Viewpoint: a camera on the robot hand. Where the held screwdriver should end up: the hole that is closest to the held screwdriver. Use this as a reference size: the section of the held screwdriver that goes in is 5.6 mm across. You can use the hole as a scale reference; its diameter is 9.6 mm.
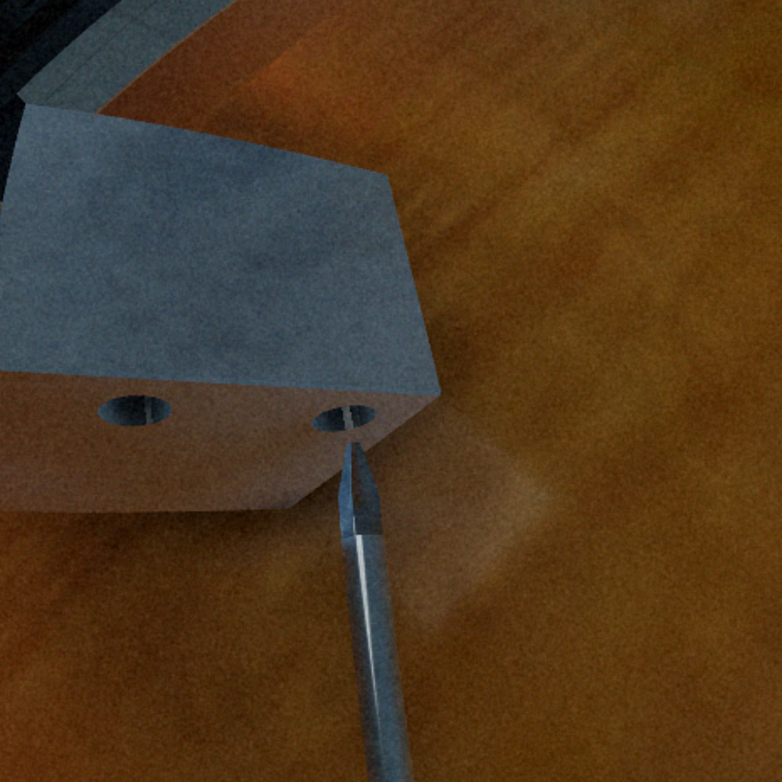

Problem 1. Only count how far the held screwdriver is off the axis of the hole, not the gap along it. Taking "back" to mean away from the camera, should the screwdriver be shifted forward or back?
back
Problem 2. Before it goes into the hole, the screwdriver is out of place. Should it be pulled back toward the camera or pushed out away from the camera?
Pushed out
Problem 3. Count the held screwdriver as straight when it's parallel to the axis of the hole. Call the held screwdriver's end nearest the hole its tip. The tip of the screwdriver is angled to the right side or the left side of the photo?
It is angled to the right side.
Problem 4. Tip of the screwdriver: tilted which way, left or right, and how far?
5° to the right
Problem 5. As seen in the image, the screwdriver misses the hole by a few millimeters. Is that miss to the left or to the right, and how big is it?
To the right, 0.7 mm
